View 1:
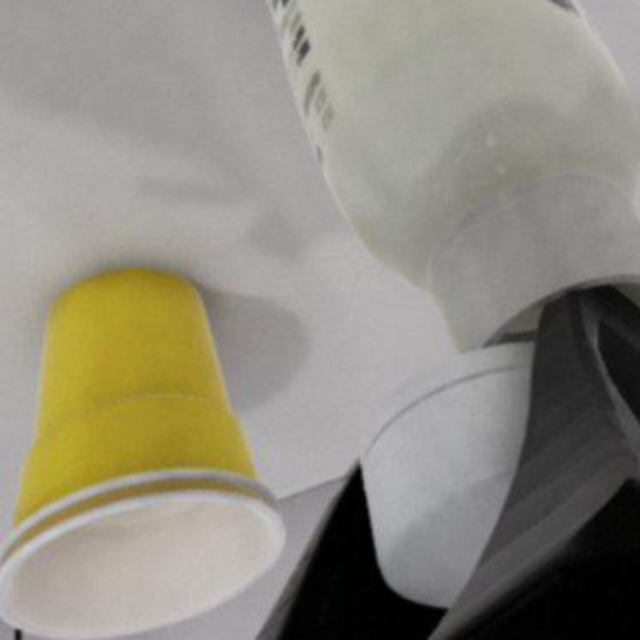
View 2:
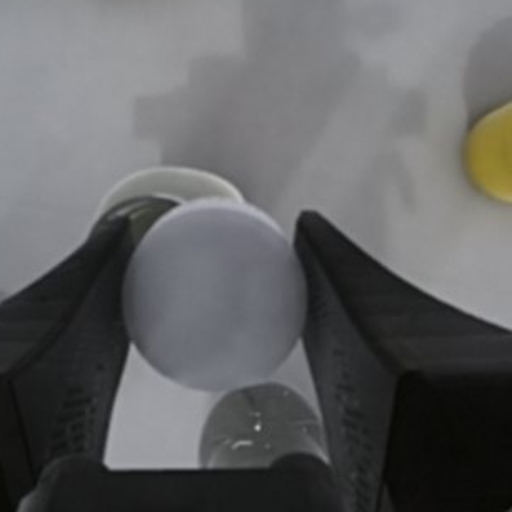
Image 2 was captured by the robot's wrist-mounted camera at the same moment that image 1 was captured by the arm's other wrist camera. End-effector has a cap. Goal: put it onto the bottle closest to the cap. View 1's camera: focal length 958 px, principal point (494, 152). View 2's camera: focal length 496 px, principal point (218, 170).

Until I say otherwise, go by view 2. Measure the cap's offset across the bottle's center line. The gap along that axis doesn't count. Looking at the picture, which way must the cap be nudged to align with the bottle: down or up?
Up
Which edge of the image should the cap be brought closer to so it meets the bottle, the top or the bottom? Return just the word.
top
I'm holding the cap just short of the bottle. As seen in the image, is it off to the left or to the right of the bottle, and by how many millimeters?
To the right, 16.4 mm
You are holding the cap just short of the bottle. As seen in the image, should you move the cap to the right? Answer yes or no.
No
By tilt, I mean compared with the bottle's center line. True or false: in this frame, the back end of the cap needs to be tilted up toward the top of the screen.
True
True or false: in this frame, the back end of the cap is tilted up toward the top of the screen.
False
